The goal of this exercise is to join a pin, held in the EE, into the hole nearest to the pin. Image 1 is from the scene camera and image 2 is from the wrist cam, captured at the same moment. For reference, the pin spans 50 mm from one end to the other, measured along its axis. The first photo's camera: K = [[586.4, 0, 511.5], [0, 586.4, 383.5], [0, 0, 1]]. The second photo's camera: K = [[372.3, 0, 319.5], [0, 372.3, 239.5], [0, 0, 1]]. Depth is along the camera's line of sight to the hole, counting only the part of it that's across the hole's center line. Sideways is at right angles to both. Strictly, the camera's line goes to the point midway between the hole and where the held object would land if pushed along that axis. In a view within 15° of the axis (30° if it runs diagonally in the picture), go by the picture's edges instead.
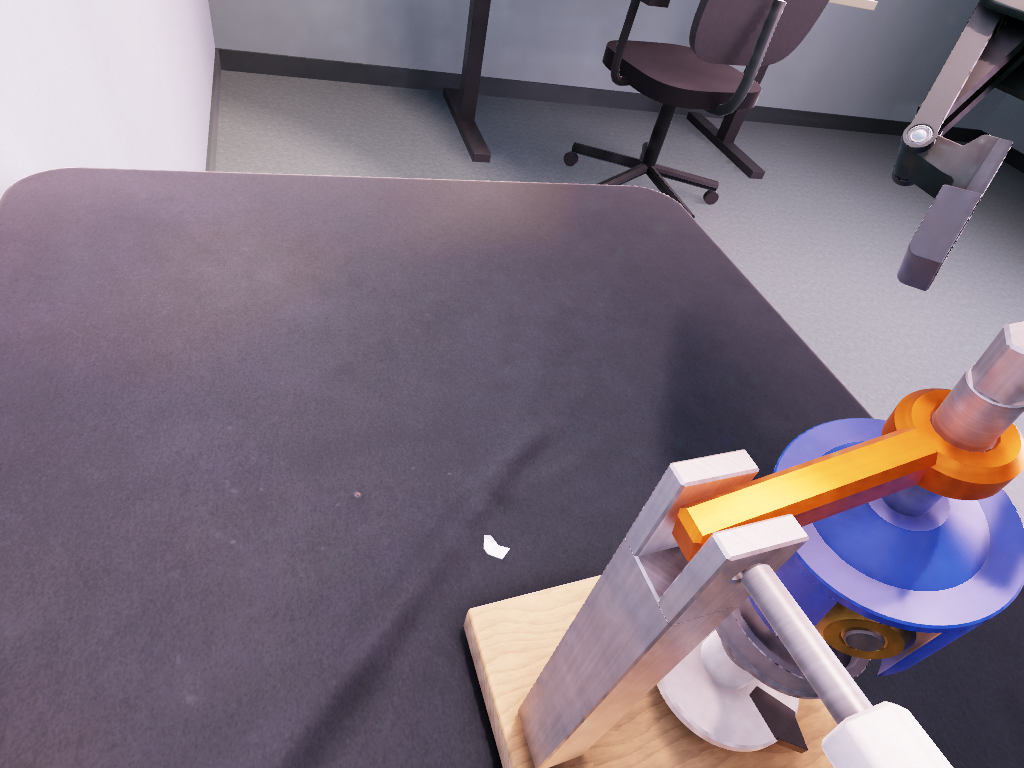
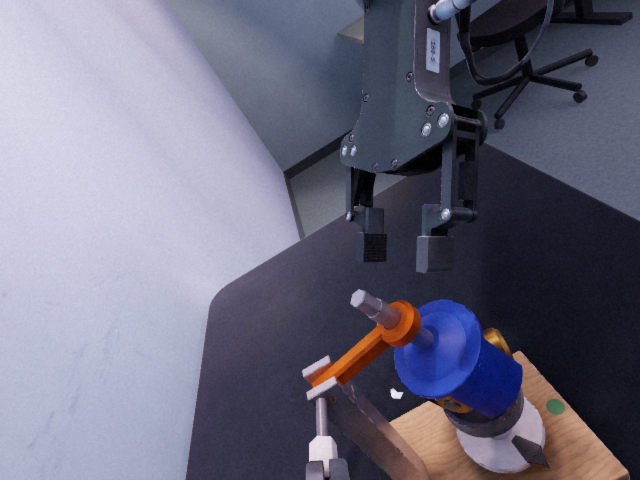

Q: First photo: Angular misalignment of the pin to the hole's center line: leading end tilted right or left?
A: left
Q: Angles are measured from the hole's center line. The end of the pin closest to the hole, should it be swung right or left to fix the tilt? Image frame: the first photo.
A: It should be swung right.
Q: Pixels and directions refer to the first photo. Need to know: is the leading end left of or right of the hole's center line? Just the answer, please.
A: right
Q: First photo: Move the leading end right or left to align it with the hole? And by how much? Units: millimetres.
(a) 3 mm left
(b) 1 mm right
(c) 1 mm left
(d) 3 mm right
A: c
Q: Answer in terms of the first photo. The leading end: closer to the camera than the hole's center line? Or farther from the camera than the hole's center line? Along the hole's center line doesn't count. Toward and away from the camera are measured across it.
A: closer
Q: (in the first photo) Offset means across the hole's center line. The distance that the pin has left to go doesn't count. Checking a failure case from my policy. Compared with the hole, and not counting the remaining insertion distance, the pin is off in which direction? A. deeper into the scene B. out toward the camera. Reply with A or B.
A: B
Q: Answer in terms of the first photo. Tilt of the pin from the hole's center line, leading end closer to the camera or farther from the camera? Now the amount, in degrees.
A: 11 degrees farther
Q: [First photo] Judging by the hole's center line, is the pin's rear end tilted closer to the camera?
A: yes
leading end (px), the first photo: [753, 570]
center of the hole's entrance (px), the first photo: [746, 573]
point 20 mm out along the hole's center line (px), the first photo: [810, 675]
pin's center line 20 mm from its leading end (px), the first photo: [824, 672]
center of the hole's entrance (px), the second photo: [330, 400]
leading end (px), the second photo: [321, 400]
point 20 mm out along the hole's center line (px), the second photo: [338, 431]
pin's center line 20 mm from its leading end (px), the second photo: [322, 430]
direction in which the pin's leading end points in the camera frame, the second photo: [-0.03, -0.39, 0.92]
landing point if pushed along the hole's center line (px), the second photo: [320, 397]
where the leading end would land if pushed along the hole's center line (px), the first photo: [747, 562]
